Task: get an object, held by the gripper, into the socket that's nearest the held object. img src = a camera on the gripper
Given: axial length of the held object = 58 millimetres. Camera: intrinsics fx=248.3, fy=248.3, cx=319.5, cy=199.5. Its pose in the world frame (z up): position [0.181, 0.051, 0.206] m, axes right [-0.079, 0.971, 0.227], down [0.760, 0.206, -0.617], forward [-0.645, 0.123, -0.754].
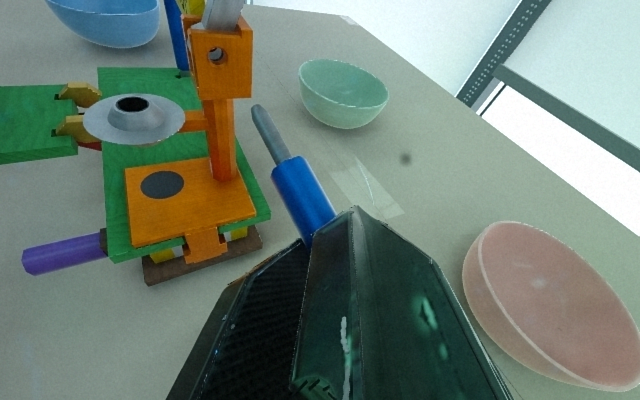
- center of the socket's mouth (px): [217, 57]
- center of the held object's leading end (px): [255, 107]
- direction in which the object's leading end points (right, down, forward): [-0.47, -0.86, 0.20]
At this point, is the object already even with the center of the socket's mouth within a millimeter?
no
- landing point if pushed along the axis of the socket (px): [228, 58]
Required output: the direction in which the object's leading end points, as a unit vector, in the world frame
[-0.74, -0.61, 0.27]
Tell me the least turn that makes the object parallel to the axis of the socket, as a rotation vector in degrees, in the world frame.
[8, -13, -7]
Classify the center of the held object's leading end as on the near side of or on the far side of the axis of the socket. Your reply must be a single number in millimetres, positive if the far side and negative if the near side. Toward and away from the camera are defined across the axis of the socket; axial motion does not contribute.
2
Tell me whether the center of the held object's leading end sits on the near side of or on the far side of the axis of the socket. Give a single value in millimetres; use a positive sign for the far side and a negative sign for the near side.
2
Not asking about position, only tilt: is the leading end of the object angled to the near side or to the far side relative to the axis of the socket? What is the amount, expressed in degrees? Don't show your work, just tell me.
16° to the near side
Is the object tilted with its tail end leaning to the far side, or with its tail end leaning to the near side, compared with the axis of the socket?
far side
